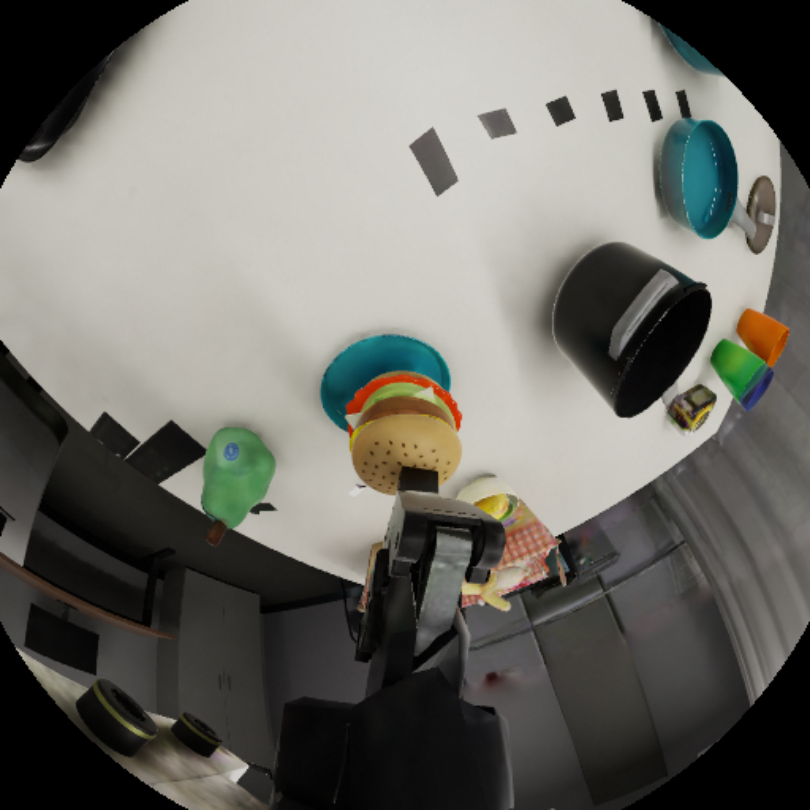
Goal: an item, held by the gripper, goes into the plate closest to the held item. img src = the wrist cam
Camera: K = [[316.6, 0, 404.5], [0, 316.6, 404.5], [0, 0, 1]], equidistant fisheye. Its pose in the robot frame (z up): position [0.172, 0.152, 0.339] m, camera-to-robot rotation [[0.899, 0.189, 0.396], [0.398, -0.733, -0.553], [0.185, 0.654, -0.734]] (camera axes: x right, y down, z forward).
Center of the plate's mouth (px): (386, 393)
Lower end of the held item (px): (402, 410)
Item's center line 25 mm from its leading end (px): (403, 434)
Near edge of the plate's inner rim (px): (372, 339)
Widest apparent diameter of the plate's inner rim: 128 px
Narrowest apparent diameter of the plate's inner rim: 99 px
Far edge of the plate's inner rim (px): (398, 435)
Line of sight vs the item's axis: 39 degrees
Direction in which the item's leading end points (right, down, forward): [-0.03, -0.61, 0.79]
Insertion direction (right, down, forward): [-0.19, -0.65, 0.73]
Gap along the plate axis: 14.5 mm
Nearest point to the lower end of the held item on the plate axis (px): (389, 406)
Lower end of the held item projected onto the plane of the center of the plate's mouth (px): (399, 397)
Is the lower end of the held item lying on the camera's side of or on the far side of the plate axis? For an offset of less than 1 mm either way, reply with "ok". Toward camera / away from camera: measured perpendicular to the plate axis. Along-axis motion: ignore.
Far side
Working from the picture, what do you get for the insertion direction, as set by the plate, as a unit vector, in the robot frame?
[0.00, 0.00, -1.00]
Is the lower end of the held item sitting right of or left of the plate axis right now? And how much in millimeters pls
8.4 mm right
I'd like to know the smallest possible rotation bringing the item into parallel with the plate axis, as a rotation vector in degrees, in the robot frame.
[0, 10, 0]
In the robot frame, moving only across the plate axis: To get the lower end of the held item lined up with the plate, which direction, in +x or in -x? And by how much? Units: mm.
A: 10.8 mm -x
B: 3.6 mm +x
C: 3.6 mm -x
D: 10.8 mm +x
A
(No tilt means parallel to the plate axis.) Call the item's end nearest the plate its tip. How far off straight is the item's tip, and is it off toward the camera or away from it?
5°, away from the camera
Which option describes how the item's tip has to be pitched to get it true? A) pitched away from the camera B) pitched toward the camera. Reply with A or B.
B
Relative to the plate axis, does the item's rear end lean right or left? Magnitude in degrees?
8 degrees left
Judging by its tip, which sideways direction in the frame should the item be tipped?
Left
